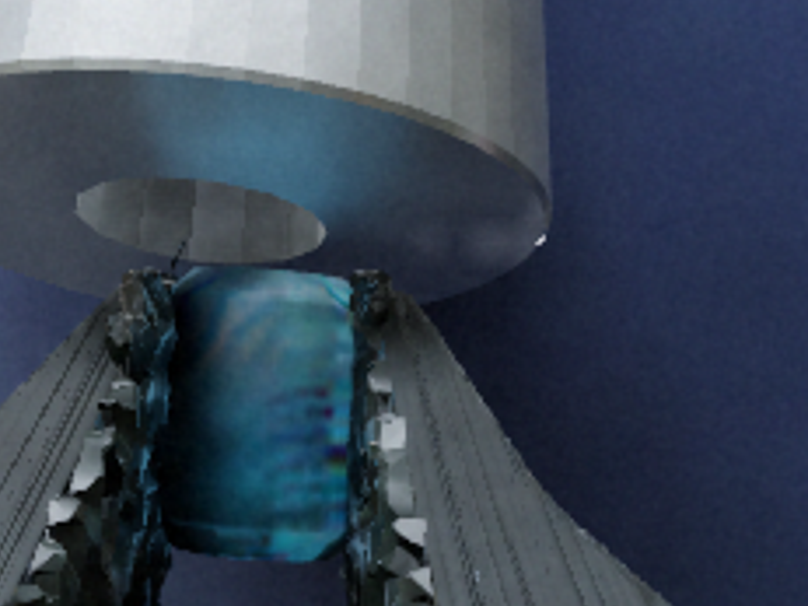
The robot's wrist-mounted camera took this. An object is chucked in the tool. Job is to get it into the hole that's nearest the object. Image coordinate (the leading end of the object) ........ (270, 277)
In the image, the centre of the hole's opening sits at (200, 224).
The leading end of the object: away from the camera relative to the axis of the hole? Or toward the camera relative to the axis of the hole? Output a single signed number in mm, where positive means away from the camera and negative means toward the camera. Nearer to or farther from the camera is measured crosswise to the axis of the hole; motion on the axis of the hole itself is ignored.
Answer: -3.6

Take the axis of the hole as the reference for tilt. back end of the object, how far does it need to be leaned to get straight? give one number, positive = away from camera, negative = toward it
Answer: -11°

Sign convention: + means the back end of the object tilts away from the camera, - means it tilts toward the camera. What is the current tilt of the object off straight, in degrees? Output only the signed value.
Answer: +11

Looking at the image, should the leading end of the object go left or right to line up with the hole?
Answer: left

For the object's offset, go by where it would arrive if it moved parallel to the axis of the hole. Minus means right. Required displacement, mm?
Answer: 6.0 mm

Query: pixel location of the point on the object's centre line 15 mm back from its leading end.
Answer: (257, 464)

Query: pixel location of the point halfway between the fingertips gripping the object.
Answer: (267, 335)

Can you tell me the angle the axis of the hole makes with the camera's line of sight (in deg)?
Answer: 71

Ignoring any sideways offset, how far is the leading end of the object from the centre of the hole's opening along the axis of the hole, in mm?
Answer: 5.2 mm

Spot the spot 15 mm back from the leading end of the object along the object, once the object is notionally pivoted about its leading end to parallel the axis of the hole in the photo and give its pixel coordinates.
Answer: (256, 462)

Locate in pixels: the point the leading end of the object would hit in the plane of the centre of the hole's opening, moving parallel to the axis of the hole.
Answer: (275, 216)
